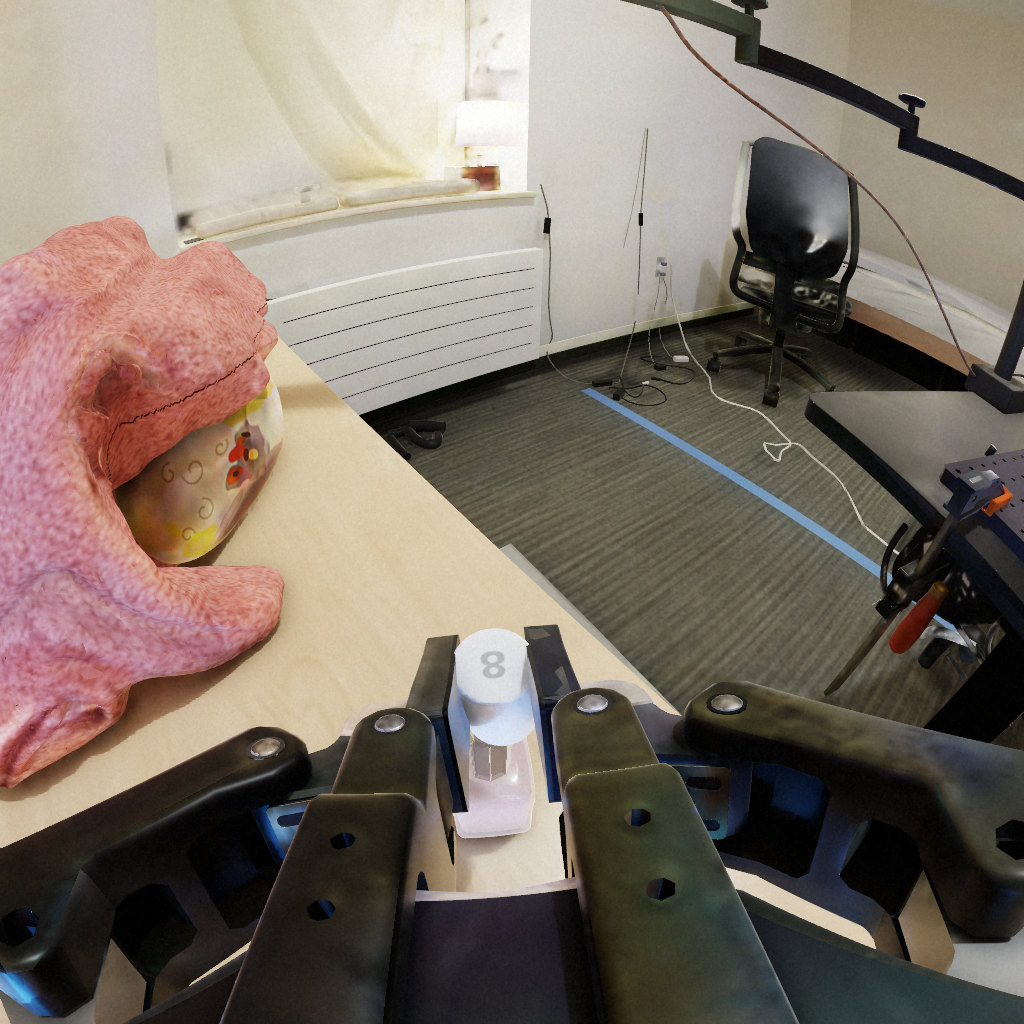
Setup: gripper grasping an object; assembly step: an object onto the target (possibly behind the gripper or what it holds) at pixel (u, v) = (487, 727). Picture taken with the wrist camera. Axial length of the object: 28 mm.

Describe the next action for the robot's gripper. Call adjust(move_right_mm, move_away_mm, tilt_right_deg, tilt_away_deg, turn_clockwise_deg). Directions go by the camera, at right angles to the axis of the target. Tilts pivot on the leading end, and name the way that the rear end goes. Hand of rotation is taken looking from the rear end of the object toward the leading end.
adjust(-3.9, 4.1, 4, 9, 0)
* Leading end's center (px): (501, 711)
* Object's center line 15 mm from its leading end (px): (497, 688)
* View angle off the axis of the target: 27°
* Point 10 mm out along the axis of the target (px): (486, 709)
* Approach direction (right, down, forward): [-0.02, 0.77, 0.63]
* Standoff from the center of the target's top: 16 mm
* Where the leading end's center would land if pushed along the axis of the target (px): (501, 740)
